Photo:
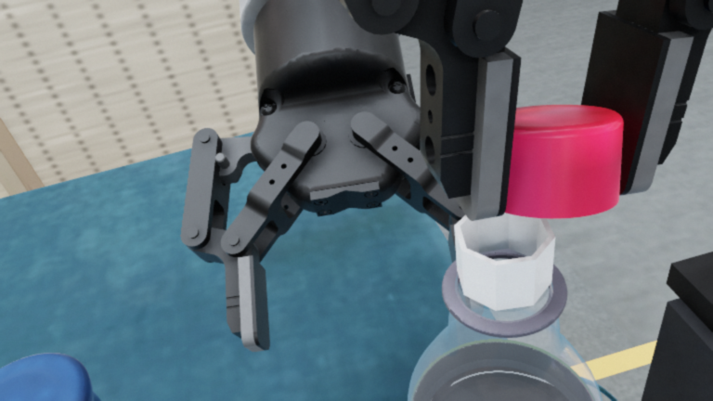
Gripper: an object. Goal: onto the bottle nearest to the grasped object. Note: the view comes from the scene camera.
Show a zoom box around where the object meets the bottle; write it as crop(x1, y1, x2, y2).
crop(383, 0, 713, 330)
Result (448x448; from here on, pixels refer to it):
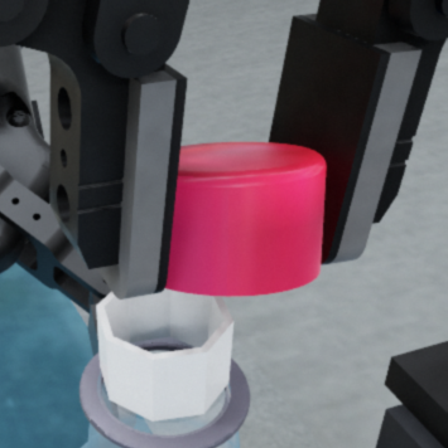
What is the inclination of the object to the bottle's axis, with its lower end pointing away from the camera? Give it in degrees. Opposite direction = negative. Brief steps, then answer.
If it were straight, the object would be seen about 52° from end-on
It's seen about 72° from end-on
Its top leans 72 - 52 = 20° away from the camera, so its lower end points towards the camera
Final answer: -20
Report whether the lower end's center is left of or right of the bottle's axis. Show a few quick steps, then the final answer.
Lower end at [224, 266], bottle at [163, 313]
Gap along the axis ≈ 11.2 mm
Pushed straight on, it lands at [221, 315]
Its miss has a component of 58.2 px right
Scale that way ≈ 5.75 px/mm
Offset = 58.2 / 5.75 = 10.1 mm
Final answer: Right
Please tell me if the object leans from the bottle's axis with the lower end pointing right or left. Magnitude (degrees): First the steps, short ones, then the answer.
Lower end at [224, 266]
10 mm back along its center line: [225, 209]
If it were straight, that would be at [227, 218]
The difference has a component of 1.9 px left
At about 6.39 px/mm, that's 1.9 / 6.39 = 0.3 mm
Its top leans asin(0.3 / 10) = 2° that way, so its lower end points right
Final answer: Right, 2 degrees
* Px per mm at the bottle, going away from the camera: 3.6
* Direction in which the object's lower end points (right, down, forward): [0.09, 0.95, 0.31]
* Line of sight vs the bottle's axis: 49 degrees
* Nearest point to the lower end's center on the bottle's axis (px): [163, 265]
